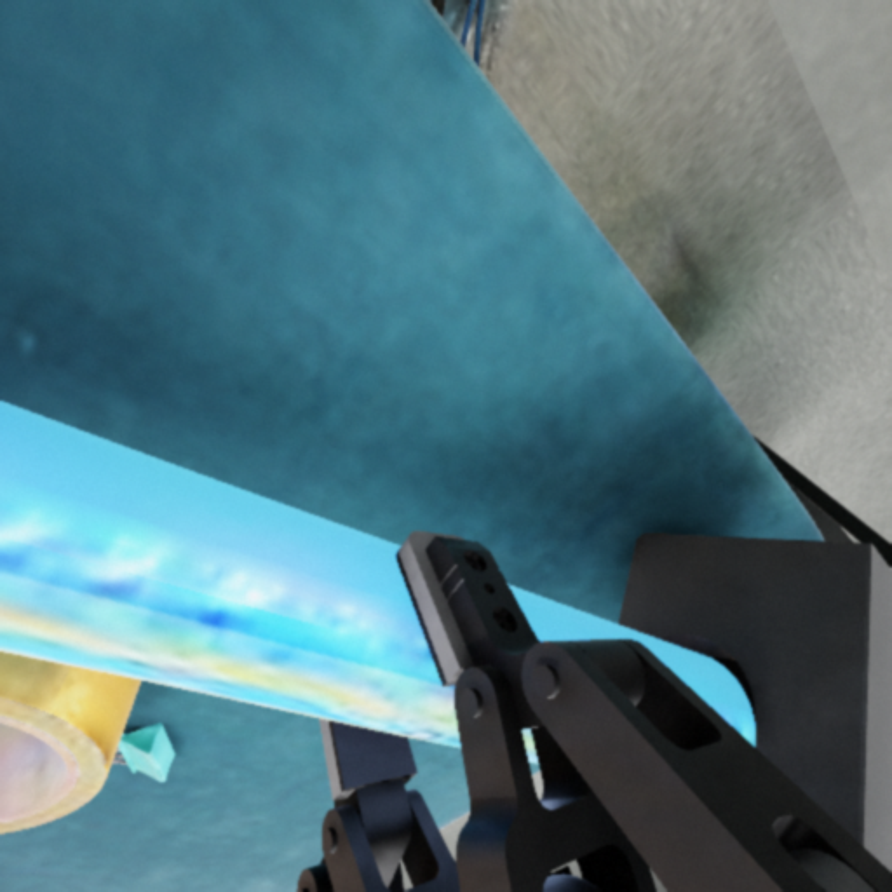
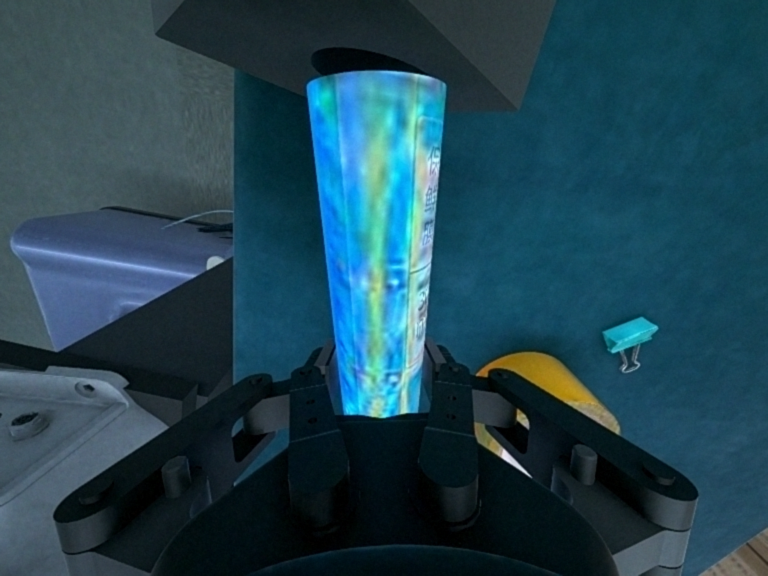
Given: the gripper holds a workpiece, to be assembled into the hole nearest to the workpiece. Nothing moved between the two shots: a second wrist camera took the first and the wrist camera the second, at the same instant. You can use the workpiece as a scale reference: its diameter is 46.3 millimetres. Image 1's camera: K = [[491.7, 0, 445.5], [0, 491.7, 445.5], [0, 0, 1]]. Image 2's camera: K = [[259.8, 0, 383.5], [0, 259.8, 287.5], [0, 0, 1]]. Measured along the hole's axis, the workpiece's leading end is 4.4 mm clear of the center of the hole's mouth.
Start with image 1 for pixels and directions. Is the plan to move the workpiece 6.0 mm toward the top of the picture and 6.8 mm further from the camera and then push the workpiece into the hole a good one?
Not yet. Swing the workpiece's rear end 6.5° toward the top of the picture and 10.1° nearer to the camera, pivoting on its leading end. Then make that move, and slide it straight in.
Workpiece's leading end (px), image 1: [692, 720]
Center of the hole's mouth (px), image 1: [685, 698]
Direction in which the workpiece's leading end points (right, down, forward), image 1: [0.85, 0.39, 0.36]
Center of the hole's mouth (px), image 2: [377, 81]
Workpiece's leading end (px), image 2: [376, 88]
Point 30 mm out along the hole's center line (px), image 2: [364, 169]
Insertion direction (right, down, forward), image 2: [0.19, -0.90, -0.38]
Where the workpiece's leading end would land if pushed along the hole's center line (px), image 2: [379, 72]
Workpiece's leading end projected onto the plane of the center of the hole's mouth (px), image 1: [698, 723]
